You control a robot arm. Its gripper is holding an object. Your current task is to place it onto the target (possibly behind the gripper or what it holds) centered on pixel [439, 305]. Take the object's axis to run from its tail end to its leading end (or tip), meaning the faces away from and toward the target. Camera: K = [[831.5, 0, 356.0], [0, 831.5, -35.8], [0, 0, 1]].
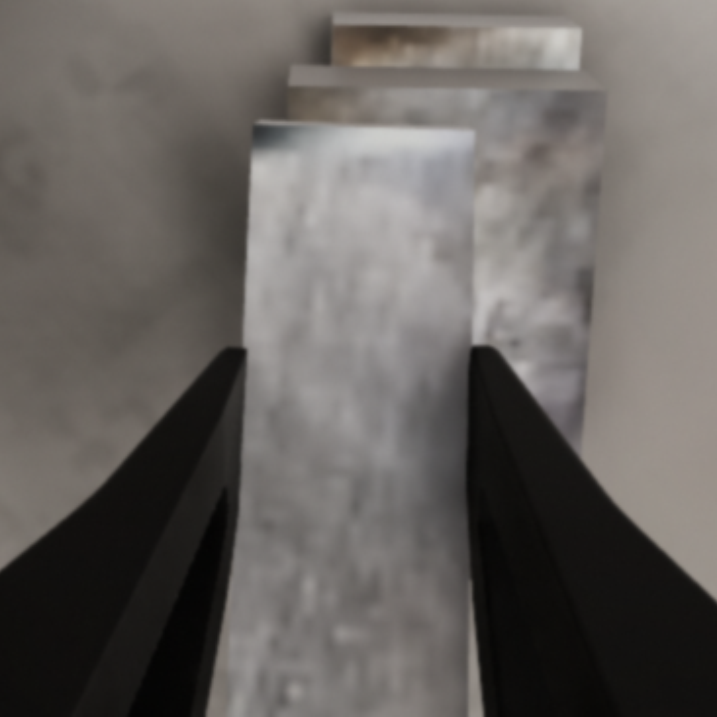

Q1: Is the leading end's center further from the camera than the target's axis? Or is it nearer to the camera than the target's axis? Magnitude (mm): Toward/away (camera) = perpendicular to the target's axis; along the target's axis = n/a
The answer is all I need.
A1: 2.9 mm nearer
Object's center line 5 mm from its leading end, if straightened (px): (357, 435)
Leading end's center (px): (356, 408)
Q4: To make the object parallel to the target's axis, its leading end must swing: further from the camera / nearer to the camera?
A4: Nearer
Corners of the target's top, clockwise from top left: (285, 83), (610, 88), (579, 507), (279, 509)
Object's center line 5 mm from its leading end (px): (355, 424)
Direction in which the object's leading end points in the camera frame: [0.02, 0.13, 0.99]
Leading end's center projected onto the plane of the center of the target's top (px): (350, 302)
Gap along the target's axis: 25.5 mm
